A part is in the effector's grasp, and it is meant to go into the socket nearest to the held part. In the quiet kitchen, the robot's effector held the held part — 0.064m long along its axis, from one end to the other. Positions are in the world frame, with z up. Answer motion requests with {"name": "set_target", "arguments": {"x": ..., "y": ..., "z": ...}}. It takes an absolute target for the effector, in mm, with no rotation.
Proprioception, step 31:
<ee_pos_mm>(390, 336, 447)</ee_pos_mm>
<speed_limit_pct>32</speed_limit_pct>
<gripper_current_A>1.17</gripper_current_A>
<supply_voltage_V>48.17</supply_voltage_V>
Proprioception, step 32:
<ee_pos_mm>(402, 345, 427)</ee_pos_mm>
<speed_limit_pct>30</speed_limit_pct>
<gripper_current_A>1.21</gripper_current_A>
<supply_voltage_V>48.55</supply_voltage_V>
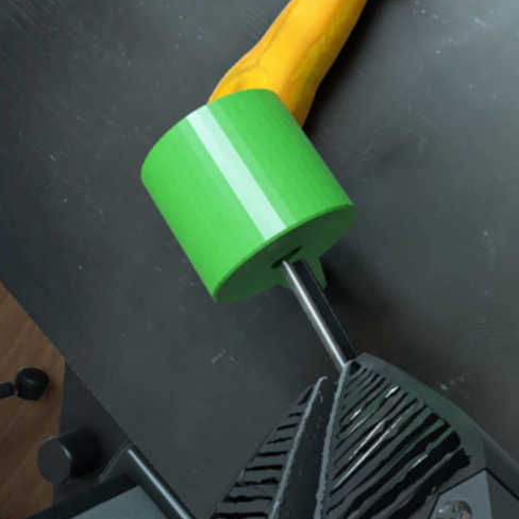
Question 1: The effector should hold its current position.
{"name": "set_target", "arguments": {"x": 402, "y": 345, "z": 427}}

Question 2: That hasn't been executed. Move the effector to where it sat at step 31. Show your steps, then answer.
Now at (402, 345, 427)
Move by (-12, -9, 20)
x: 402 - 12 = 390
y: 345 - 9 = 336
z: 427 + 20 = 447
So: {"name": "set_target", "arguments": {"x": 390, "y": 336, "z": 447}}
